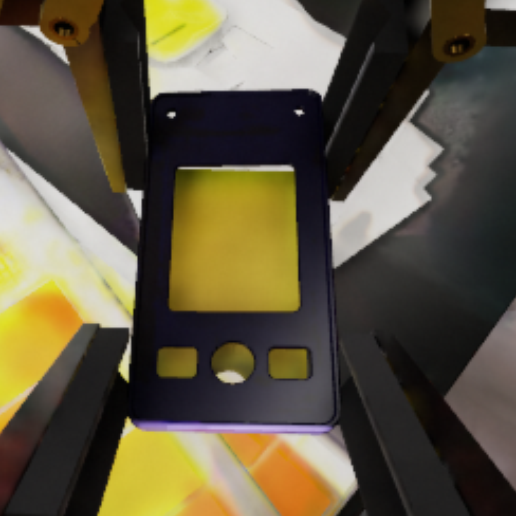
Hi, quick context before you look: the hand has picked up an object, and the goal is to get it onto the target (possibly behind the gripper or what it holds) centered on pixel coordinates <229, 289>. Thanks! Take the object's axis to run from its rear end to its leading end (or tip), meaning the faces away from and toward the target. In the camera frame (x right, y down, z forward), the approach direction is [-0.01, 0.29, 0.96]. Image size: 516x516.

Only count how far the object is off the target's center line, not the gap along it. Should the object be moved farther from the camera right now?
No
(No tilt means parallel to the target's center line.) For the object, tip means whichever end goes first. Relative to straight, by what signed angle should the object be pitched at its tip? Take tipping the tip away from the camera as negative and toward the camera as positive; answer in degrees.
-4.3°
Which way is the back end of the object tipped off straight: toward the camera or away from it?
The back end is tipped away from the camera.
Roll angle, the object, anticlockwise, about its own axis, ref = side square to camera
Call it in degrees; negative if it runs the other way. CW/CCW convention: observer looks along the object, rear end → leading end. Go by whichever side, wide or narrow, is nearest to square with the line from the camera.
0.5
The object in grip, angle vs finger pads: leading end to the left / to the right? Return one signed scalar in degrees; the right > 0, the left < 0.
0.7
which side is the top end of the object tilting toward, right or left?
left
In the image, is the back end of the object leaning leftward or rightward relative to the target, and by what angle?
Leftward, 5.6°
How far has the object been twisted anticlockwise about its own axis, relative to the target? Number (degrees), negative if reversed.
-0.4
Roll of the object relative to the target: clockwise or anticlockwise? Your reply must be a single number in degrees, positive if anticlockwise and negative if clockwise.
-0.4
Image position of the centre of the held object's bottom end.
(233, 249)
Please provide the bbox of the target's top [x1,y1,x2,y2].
[146, 167, 310, 428]
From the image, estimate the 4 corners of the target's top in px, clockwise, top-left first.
(158, 167), (302, 171), (310, 428), (146, 423)
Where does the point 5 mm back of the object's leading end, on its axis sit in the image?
(233, 240)
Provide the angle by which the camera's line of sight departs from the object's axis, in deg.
27.7 deg
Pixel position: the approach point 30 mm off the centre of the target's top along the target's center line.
(239, 251)
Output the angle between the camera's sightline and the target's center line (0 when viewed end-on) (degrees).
19.1 deg
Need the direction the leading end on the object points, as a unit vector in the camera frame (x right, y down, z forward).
[0.07, 0.38, 0.92]
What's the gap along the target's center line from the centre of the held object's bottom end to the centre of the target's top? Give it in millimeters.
12 mm
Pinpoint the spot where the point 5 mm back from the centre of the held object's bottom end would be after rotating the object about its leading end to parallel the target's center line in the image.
(235, 242)
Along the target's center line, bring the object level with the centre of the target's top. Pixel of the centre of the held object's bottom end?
(230, 264)
